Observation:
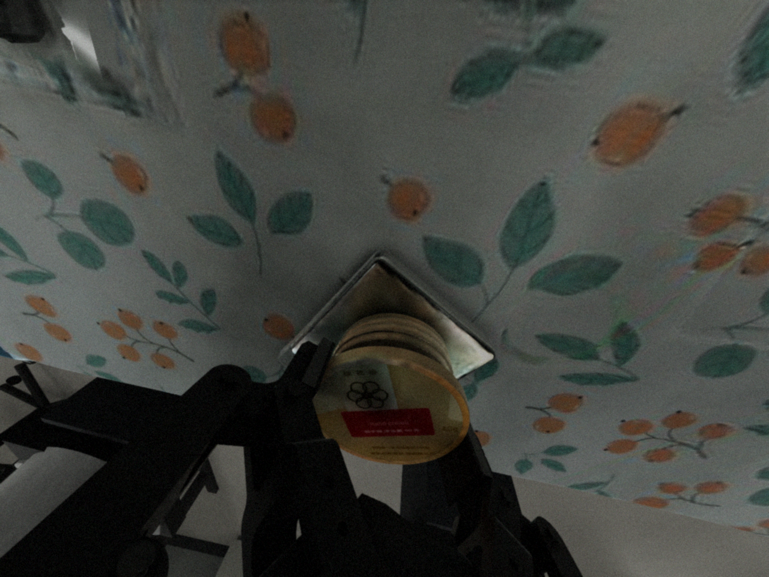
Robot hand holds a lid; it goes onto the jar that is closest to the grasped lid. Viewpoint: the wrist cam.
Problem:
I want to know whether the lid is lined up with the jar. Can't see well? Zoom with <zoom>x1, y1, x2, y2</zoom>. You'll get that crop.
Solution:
<zoom>230, 230, 520, 520</zoom>
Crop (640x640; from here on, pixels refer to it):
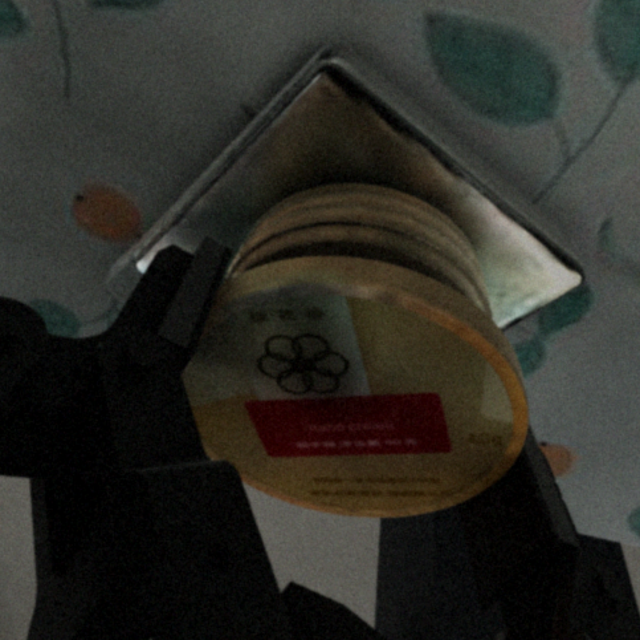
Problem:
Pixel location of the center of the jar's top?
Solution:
(350, 348)
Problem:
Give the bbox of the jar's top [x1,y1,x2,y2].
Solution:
[215, 242, 490, 433]
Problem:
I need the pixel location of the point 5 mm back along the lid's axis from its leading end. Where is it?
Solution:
(344, 408)
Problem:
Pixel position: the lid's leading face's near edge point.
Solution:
(363, 257)
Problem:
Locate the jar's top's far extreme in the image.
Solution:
(340, 431)
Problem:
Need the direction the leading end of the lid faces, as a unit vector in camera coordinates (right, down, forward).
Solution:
[0.12, -0.47, 0.87]
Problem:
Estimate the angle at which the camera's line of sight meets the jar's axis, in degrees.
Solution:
50
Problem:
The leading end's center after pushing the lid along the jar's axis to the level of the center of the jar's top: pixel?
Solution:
(356, 314)
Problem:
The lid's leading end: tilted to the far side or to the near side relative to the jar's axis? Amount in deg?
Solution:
1 degree to the far side
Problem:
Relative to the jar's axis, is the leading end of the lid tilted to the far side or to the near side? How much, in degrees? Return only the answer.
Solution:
1 degree to the far side
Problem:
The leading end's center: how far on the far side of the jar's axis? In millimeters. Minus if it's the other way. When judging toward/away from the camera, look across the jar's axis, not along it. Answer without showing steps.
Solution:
-12.5
